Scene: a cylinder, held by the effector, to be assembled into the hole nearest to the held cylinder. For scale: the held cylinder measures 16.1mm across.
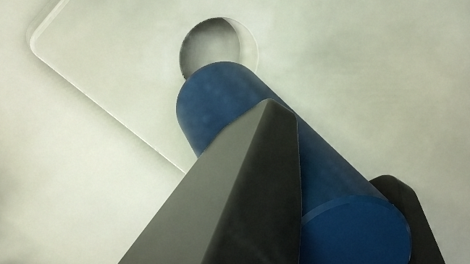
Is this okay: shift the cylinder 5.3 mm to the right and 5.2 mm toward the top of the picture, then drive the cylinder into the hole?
No. Swing the cylinder's tail end 8.4 degrees toward the top of the picture, pivoting on its leading end. Then make that move, and push it straight in.

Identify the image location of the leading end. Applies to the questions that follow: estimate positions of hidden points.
[220, 104]

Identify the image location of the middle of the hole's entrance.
[219, 58]

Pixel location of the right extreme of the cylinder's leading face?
[263, 102]

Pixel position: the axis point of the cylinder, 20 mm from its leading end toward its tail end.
[256, 151]

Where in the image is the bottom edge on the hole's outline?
[219, 97]

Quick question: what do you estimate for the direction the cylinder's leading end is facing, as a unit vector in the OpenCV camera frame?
[-0.26, -0.37, 0.89]

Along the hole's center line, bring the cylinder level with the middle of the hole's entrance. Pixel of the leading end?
[194, 83]

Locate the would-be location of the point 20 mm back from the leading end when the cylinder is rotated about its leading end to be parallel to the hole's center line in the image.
[254, 132]

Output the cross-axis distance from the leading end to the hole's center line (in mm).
7.4
